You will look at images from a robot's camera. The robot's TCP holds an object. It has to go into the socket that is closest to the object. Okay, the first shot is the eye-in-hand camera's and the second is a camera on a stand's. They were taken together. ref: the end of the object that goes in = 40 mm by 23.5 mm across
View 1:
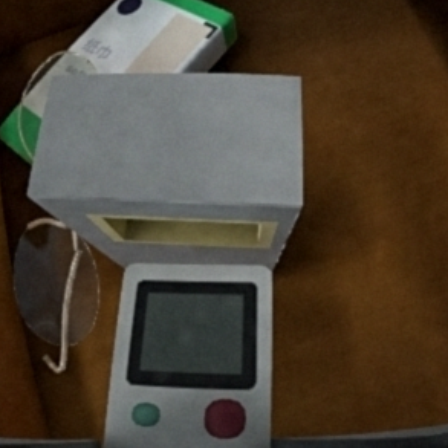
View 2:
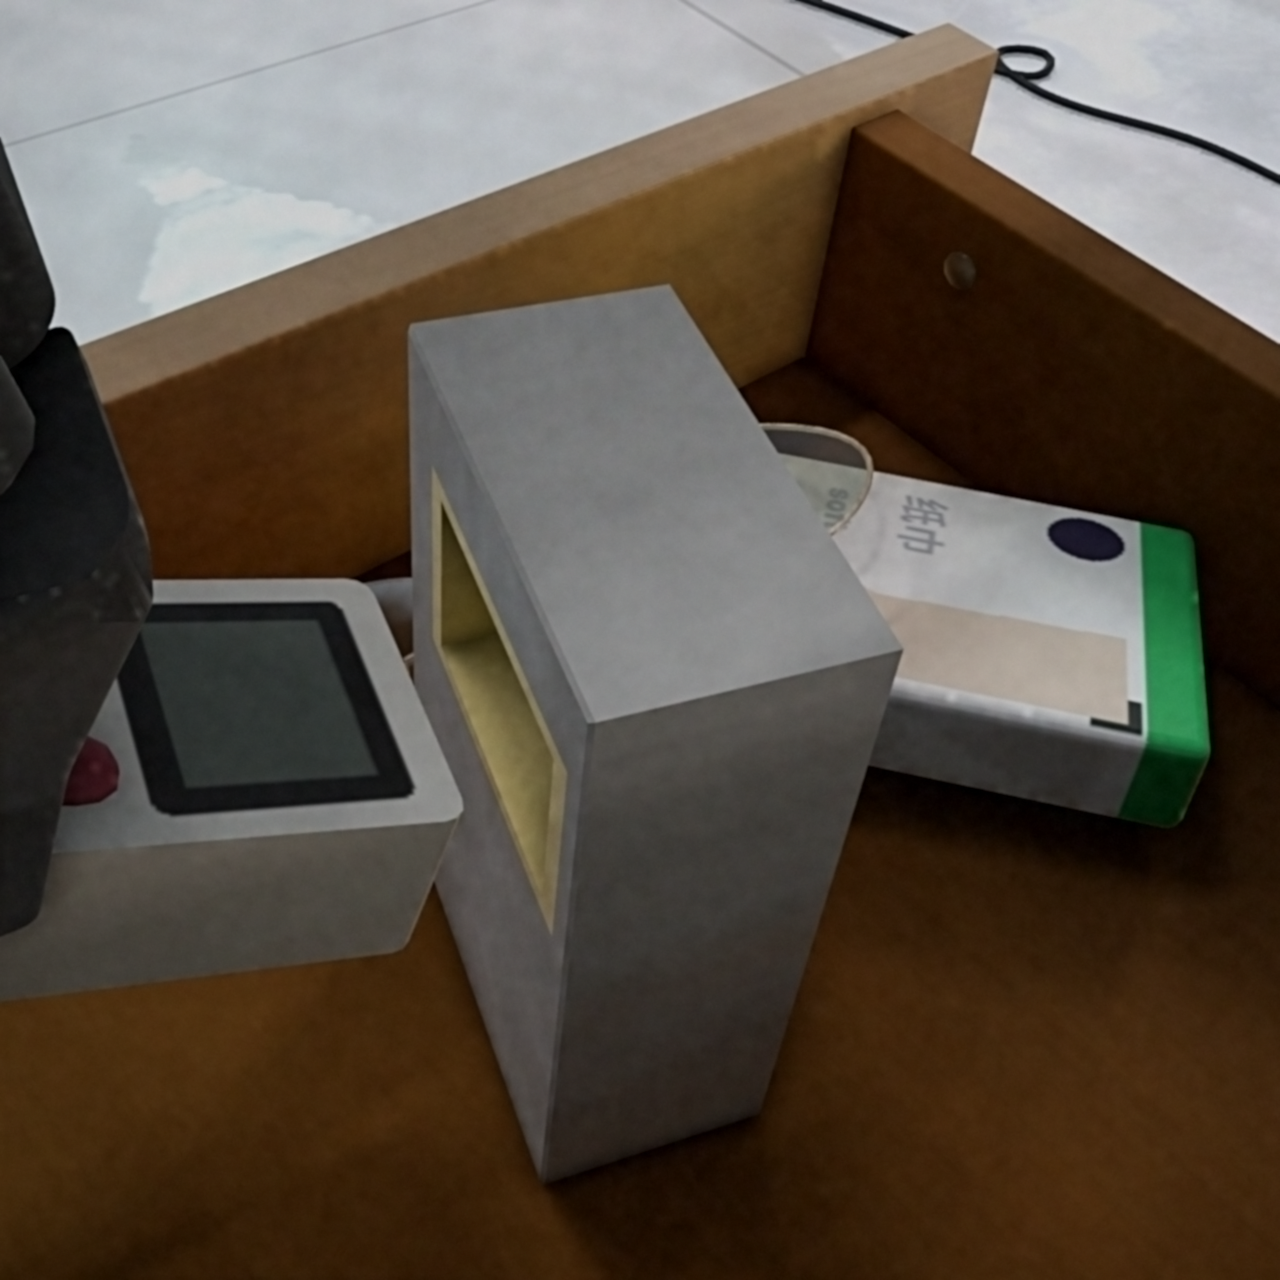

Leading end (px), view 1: (200, 282)
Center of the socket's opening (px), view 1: (185, 233)
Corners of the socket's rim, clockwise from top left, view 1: (101, 217), (262, 224), (257, 246), (124, 240)
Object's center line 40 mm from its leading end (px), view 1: (192, 419)
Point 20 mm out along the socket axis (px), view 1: (180, 300)
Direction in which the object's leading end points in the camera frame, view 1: [0.04, -0.84, 0.54]
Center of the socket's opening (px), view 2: (490, 696)
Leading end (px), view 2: (391, 759)
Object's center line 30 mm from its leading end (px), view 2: (141, 775)
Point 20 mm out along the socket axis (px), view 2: (335, 731)
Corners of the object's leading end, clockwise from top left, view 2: (368, 580), (469, 816), (414, 947), (326, 712)
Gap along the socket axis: 14.5 mm
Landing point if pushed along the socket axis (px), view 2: (504, 732)
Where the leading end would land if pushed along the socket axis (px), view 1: (203, 234)
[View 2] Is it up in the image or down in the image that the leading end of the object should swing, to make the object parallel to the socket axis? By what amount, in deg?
Up, 9°
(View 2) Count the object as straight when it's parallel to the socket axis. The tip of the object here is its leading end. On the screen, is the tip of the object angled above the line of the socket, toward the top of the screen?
No
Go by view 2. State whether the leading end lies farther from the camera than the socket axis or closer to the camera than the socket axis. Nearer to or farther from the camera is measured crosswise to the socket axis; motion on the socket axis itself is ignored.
Closer
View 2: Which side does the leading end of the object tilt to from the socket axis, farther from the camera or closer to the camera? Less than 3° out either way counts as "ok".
Farther
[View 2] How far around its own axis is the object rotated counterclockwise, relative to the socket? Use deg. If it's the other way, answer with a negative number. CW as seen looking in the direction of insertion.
1
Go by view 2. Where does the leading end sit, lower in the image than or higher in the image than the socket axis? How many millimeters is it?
Lower, 4.8 mm
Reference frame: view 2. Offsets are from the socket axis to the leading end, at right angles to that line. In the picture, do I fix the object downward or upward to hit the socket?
Fix it upward in the picture.
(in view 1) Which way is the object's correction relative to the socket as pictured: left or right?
Left
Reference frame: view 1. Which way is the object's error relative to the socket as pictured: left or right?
Right
